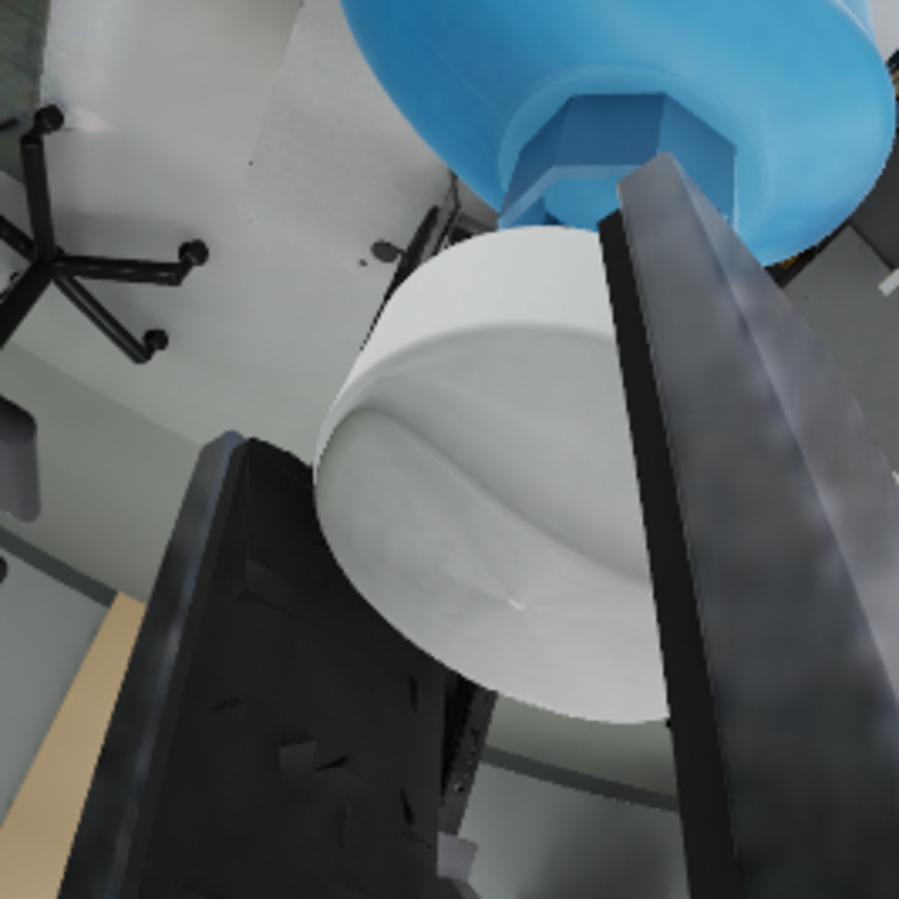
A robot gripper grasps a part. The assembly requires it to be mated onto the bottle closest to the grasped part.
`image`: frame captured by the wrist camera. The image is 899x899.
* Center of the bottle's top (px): [617, 256]
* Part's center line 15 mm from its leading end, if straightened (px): [509, 543]
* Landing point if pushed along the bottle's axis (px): [590, 218]

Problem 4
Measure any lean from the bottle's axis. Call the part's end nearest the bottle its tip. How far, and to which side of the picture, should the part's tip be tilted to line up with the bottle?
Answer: 4° to the right

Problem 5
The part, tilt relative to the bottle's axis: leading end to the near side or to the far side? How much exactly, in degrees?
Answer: 18° to the far side
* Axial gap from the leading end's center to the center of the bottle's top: 22.3 mm
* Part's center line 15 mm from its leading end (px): [531, 510]

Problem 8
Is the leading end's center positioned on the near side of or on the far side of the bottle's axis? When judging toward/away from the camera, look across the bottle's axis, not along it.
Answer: Near side
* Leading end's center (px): [548, 391]
